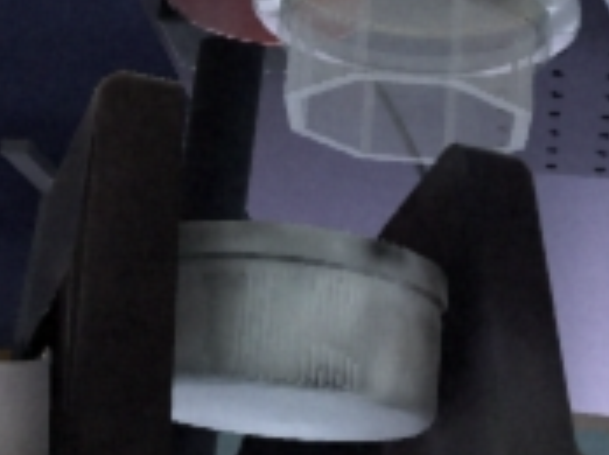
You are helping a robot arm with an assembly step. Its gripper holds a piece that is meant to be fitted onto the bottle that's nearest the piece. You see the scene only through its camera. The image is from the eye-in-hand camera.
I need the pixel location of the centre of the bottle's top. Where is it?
(406, 122)
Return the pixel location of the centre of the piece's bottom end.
(281, 268)
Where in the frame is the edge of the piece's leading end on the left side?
(119, 253)
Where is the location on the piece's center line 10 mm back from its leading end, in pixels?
(271, 386)
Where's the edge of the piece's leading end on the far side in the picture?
(283, 306)
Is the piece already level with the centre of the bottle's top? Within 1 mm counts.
no
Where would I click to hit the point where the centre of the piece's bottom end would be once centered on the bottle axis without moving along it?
(395, 279)
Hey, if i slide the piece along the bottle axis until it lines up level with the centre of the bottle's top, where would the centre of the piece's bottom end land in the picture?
(298, 113)
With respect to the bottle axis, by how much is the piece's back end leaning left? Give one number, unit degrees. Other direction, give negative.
-1
